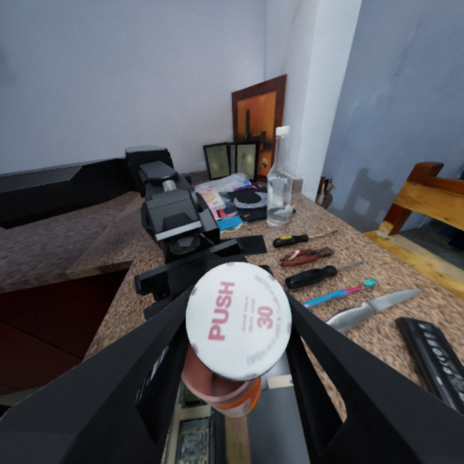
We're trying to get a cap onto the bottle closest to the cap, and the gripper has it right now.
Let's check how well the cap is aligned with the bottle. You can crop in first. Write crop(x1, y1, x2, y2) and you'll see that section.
crop(110, 214, 360, 464)
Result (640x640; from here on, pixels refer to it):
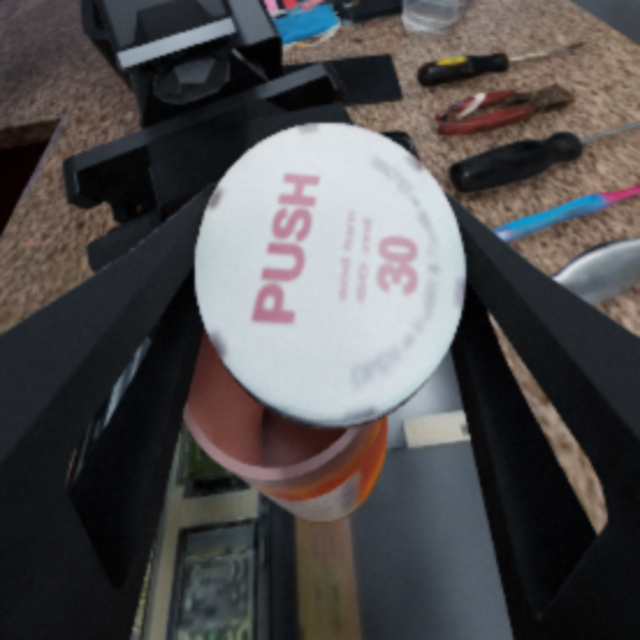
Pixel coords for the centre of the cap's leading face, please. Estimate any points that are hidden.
(328,255)
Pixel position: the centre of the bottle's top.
(281,321)
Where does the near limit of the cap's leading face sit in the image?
(380,418)
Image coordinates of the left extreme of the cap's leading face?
(203,303)
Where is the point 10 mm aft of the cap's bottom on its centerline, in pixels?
(328,243)
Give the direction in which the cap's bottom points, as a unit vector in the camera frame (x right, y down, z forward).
[0.02, 0.67, 0.74]
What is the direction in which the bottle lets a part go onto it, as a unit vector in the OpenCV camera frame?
[0.11, 0.81, 0.58]
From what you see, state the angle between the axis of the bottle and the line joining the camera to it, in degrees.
22°
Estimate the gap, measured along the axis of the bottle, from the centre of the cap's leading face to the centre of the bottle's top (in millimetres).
8.6 mm
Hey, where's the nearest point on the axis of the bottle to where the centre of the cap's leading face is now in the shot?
(274,305)
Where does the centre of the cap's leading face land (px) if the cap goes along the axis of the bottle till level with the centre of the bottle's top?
(331,272)
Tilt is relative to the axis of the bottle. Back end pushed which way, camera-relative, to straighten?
Away from the camera.
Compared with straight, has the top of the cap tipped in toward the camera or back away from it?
It has tipped 13 degrees in toward the camera.
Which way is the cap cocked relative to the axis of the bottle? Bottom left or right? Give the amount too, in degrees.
Left, 1°
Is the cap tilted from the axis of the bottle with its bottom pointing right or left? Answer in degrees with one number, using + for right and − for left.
-1
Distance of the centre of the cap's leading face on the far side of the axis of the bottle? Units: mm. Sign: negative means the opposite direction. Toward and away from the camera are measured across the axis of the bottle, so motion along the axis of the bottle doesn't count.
5.9
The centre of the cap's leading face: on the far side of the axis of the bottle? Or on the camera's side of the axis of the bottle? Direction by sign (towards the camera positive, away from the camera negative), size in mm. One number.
-5.9
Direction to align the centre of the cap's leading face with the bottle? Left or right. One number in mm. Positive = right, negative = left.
-14.5
